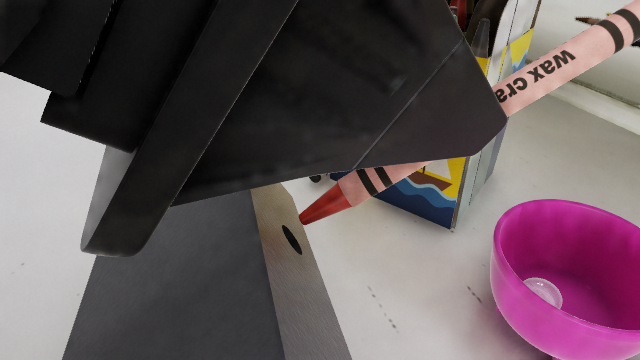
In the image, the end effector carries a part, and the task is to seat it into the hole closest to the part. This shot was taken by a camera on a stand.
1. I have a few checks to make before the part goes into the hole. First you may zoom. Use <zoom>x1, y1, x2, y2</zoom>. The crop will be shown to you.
<zoom>250, 110, 410, 270</zoom>
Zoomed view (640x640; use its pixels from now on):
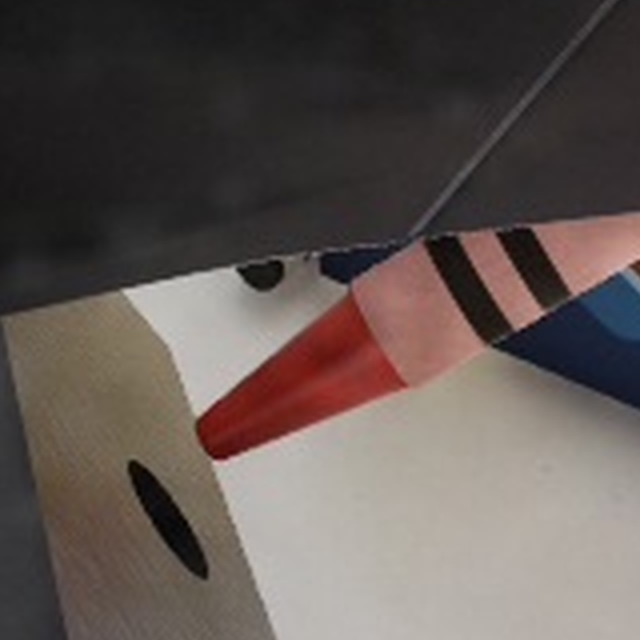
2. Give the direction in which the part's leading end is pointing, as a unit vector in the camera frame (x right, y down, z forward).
[-0.84, 0.52, 0.16]
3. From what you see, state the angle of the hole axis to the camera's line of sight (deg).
77
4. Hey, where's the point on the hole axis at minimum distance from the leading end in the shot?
(234, 475)
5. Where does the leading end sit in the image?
(204, 442)
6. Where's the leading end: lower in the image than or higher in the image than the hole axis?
Higher
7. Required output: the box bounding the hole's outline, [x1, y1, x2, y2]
[128, 459, 209, 579]
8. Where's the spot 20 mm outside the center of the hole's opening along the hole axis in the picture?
(425, 348)
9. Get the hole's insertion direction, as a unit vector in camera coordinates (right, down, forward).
[-0.83, 0.56, 0.08]
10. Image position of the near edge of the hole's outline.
(155, 529)
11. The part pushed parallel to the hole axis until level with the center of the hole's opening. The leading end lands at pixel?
(137, 487)
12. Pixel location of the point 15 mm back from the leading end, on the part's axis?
(407, 321)
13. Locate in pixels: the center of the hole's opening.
(168, 519)
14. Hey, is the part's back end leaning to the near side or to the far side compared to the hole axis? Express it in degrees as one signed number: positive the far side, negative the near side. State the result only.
-5
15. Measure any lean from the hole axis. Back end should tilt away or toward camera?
away
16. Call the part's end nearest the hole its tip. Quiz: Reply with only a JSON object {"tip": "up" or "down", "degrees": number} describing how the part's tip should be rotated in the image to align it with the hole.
{"tip": "down", "degrees": 3}
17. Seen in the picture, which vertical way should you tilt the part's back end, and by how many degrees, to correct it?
Up, 3°
